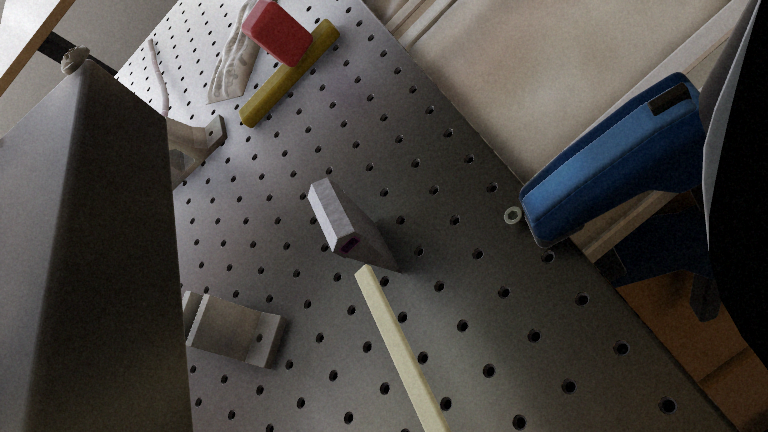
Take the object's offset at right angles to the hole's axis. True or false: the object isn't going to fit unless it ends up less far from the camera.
False
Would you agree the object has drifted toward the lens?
Yes
